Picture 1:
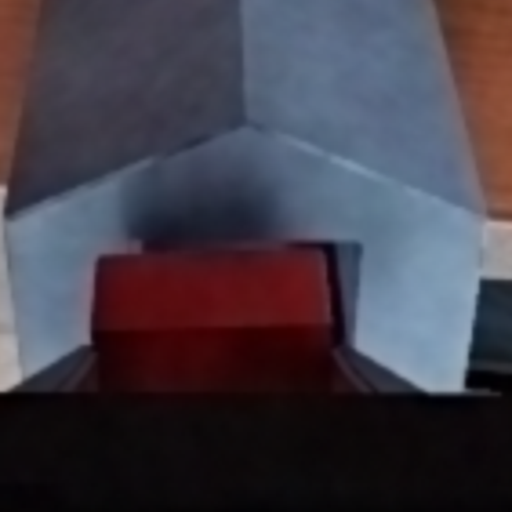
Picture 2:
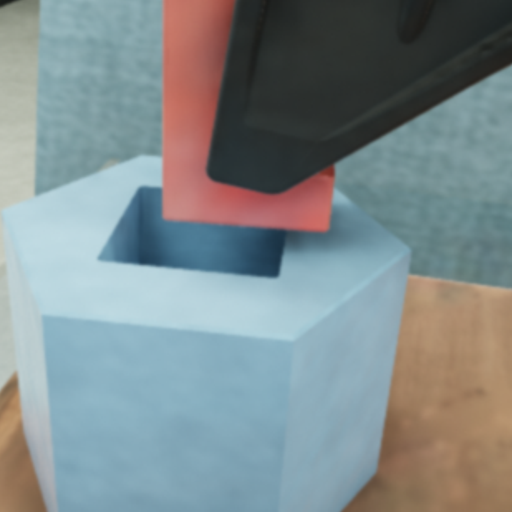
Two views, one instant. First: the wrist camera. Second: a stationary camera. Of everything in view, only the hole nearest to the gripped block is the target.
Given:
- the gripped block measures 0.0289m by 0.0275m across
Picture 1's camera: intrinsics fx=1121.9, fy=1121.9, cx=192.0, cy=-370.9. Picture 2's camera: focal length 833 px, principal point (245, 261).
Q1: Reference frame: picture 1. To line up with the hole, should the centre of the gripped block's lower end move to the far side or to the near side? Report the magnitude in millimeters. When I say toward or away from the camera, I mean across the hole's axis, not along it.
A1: 8 mm to the far side
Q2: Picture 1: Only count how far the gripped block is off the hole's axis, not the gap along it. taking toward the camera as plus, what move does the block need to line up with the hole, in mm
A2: -8 mm
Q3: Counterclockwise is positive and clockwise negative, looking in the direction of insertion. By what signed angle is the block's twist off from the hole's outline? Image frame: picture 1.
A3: +3°
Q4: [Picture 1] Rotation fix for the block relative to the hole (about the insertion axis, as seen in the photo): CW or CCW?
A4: CW
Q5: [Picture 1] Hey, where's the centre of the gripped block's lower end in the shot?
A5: (215, 318)
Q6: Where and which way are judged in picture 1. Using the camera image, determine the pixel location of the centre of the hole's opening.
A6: (243, 313)
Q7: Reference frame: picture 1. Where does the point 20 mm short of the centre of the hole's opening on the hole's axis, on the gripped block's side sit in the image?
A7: (248, 472)
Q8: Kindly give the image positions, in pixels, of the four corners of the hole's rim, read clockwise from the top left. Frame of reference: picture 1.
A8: (126, 240), (362, 241), (351, 380), (133, 380)
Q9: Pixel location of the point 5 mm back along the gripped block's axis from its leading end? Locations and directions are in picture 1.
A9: (215, 356)
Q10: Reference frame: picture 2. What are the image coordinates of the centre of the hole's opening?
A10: (202, 227)
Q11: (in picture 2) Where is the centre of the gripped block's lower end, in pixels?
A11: (250, 192)
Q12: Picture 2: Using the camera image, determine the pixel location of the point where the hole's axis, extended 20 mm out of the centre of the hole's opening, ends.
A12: (204, 120)
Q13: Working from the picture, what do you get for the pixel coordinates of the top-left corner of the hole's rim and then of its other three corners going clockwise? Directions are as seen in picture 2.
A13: (139, 185), (292, 199), (278, 278), (95, 260)
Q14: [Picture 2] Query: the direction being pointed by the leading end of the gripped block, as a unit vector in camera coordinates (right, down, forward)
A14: [-0.05, 0.88, 0.48]
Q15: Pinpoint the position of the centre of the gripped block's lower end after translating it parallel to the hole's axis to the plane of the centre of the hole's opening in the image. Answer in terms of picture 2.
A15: (248, 222)
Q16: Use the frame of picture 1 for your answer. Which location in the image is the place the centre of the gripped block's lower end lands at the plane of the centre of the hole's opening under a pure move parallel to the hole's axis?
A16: (214, 276)
